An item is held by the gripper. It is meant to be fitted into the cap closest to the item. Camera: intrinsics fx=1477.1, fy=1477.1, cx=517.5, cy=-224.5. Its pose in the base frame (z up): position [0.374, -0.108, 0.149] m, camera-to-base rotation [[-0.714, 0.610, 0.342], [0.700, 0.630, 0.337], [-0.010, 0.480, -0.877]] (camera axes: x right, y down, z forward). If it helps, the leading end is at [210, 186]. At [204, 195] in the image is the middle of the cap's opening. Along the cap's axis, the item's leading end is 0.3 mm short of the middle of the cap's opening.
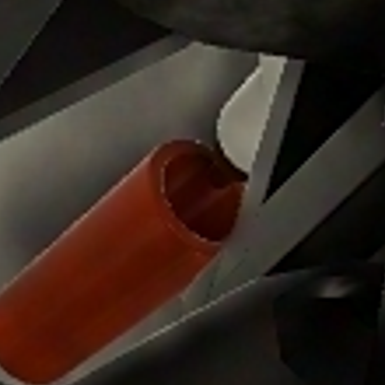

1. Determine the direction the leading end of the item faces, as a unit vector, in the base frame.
[0.97, 0.17, -0.15]

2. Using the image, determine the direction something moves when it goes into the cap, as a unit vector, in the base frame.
[1.00, 0.00, 0.00]

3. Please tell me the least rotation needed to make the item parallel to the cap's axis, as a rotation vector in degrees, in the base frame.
[0, -9, -10]

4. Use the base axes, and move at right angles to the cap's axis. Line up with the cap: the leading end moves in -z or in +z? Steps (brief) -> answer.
Move down in the image ≈ 0.4 mm, along [0.00, 0.90, 0.44]
Move away from the camera ≈ -1.5 mm, along [0.00, 0.44, -0.90]
z: 0.4 × 0.44 + -1.5 × -0.9 = 1.5 mm
Answer: +z

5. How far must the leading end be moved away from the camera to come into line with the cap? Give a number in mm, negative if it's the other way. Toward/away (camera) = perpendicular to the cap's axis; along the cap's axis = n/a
-1.5

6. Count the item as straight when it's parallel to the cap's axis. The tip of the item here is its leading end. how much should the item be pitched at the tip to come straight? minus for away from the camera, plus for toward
+12°

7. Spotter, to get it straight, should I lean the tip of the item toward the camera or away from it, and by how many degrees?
Toward the camera, 12°

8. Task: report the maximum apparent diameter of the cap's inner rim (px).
97

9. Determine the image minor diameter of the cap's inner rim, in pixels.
64

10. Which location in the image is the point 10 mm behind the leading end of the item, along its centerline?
[248, 147]

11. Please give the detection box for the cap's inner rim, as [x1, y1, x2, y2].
[164, 152, 241, 239]

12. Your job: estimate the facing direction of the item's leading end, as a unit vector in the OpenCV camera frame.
[-0.58, 0.63, 0.52]

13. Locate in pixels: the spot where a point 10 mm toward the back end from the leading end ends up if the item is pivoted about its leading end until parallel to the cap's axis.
[262, 144]

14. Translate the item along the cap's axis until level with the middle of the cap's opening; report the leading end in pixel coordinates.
[208, 188]

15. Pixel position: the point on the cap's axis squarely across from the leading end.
[205, 193]
